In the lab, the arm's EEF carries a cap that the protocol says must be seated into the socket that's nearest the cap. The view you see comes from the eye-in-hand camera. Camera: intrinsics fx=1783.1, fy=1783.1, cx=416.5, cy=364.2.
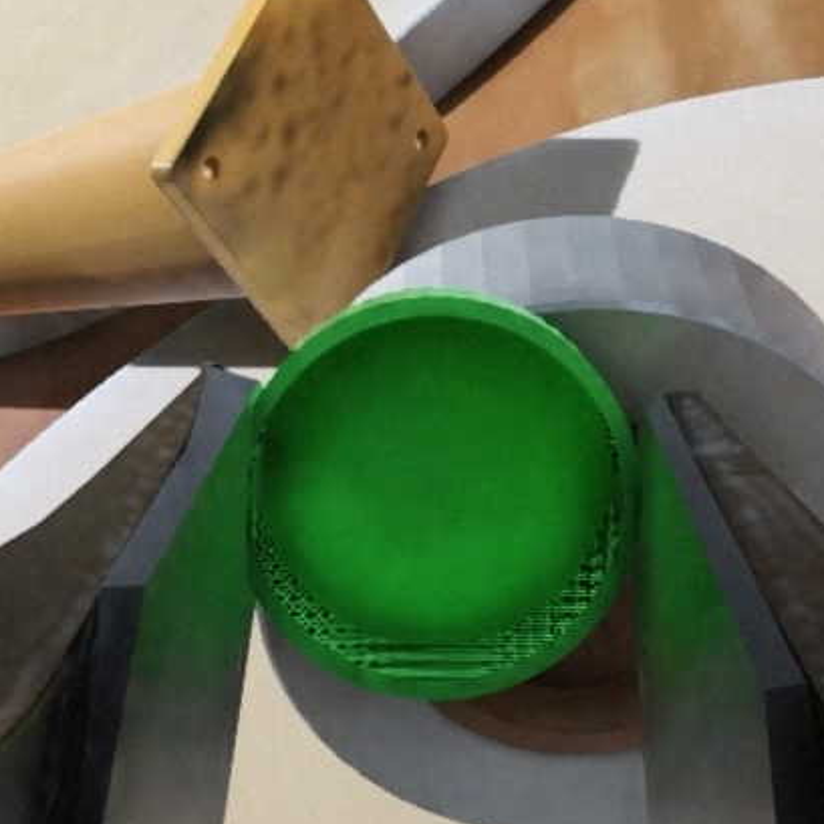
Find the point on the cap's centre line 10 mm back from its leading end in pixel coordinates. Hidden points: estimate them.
[435, 496]

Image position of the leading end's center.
[433, 471]

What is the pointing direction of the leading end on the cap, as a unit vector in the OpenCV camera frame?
[-0.01, -0.15, 0.99]

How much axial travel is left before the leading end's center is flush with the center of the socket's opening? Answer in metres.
0.005 m

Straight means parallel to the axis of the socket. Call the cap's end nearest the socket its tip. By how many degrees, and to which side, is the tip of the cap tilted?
2° to the left

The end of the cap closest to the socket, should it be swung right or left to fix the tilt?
It should be swung right.

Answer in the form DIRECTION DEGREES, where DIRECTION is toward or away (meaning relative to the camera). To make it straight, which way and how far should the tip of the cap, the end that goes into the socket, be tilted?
toward 20

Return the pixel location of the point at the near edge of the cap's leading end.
[414, 284]

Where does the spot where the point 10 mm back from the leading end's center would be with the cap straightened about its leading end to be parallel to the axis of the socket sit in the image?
[434, 536]

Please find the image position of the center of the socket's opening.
[583, 596]

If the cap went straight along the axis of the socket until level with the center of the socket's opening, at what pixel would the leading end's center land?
[433, 438]

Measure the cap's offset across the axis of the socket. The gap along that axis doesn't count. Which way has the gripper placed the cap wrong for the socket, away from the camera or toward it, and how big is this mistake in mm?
Toward the camera, 19 mm.

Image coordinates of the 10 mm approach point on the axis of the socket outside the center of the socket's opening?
[593, 663]

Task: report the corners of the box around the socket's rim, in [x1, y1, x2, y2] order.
[406, 445, 763, 734]
